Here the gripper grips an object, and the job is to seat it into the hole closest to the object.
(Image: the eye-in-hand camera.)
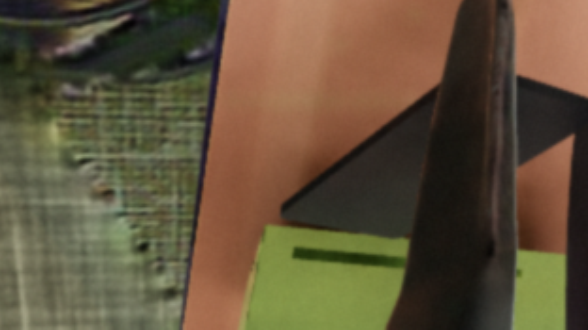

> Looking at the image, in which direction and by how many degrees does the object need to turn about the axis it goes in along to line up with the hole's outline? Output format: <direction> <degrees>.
clockwise 2
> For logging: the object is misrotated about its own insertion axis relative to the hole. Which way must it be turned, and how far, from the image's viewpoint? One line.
clockwise 2 degrees
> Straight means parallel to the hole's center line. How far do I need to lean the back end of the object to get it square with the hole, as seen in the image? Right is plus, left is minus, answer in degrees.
-17°
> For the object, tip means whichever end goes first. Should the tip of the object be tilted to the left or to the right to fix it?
The tip should be tilted to the right.
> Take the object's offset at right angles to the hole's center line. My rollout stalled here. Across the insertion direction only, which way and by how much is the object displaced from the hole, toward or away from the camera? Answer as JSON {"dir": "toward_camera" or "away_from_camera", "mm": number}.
{"dir": "toward_camera", "mm": 9.0}
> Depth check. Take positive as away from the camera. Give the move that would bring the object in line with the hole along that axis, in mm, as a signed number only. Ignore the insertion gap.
+9.0
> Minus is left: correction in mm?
5.3 mm
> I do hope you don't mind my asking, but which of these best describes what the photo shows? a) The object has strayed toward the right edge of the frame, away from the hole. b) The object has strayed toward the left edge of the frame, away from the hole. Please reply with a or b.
b
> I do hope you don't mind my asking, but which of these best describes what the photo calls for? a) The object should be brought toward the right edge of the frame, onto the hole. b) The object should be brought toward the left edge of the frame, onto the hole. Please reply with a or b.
a
